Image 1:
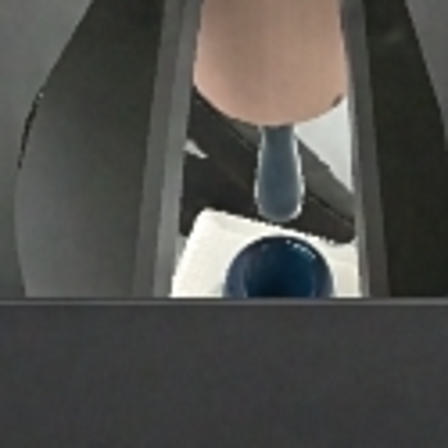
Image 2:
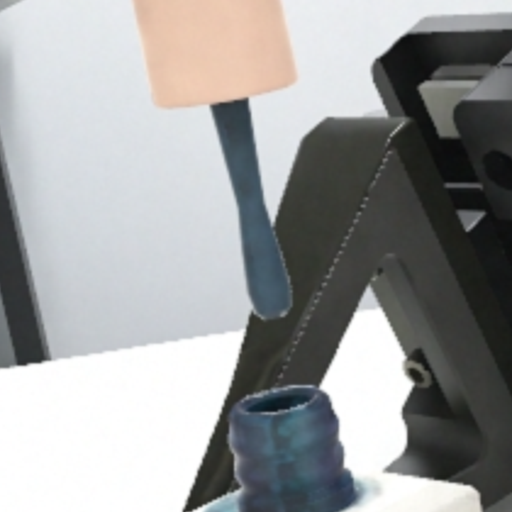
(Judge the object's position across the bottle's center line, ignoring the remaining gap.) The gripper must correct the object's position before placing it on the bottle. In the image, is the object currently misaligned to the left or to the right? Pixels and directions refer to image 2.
To the right
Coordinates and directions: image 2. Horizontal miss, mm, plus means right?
1.4 mm
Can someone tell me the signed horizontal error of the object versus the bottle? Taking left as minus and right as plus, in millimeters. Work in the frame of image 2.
+1.4 mm
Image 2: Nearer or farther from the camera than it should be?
nearer
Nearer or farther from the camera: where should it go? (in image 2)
farther
